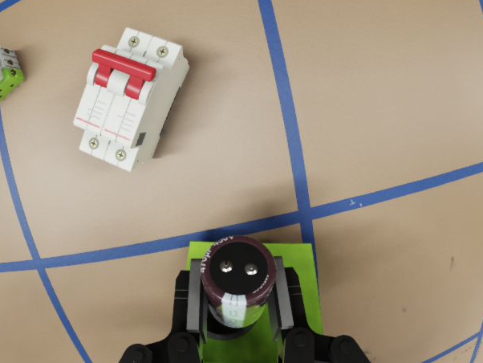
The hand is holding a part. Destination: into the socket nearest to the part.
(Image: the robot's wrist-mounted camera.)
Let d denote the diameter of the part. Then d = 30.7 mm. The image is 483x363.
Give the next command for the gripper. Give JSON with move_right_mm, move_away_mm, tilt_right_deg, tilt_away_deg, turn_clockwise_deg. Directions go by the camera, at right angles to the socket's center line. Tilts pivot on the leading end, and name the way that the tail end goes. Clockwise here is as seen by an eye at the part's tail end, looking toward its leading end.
{"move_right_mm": -7.6, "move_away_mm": 2.2, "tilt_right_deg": 0, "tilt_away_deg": 7, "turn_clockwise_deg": 0}
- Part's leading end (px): (236, 301)
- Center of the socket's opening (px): (223, 306)
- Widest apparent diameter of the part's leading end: 55 px
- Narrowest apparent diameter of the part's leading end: 52 px
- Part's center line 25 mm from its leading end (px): (237, 287)
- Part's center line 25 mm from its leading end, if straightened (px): (237, 282)
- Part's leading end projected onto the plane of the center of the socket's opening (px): (236, 309)
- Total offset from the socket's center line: 0.8 cm
